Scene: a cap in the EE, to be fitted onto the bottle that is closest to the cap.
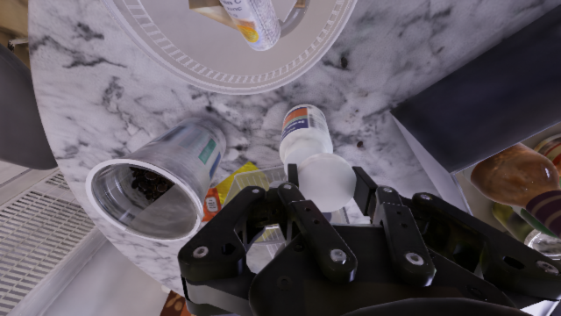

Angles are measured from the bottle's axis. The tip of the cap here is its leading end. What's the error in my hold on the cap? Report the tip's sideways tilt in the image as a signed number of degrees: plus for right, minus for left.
-4°

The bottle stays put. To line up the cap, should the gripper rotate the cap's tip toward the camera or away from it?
Rotate the tip 11° toward the camera.

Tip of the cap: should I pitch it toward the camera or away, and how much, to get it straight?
Toward, 11°

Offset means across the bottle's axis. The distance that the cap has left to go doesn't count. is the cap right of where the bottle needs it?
yes

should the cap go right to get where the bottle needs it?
no

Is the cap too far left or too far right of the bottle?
right
